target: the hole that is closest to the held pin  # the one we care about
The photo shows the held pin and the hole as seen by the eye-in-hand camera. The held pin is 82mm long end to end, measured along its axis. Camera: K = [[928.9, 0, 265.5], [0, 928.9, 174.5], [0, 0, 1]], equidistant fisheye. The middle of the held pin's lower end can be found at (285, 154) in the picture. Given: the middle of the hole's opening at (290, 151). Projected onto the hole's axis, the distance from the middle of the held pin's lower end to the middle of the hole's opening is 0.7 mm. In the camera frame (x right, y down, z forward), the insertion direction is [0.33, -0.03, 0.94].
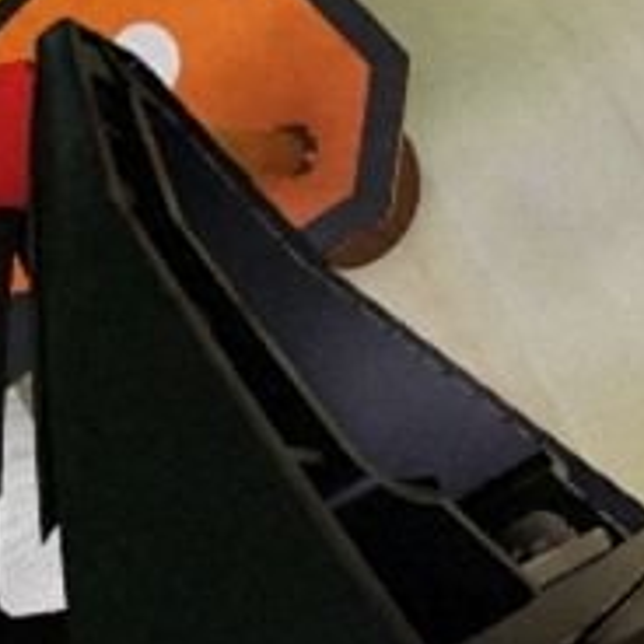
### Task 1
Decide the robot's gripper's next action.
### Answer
Swing the held pin's rear end 2° down in the image and 3° towards the camera, pivoting on its leading end. Move the held pin 0.001 m towards the camera. Then push it straight in.

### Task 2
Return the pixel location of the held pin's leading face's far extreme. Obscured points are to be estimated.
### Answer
(265, 154)

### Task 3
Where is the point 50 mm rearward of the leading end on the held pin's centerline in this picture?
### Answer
(147, 145)

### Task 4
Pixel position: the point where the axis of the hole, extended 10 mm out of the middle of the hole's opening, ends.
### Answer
(272, 151)

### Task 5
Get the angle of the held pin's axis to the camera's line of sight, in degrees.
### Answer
22°

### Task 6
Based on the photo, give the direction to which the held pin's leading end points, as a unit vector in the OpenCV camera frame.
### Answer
[0.39, 0.00, 0.92]

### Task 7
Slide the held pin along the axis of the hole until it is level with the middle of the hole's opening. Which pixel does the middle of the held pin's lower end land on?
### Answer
(286, 154)
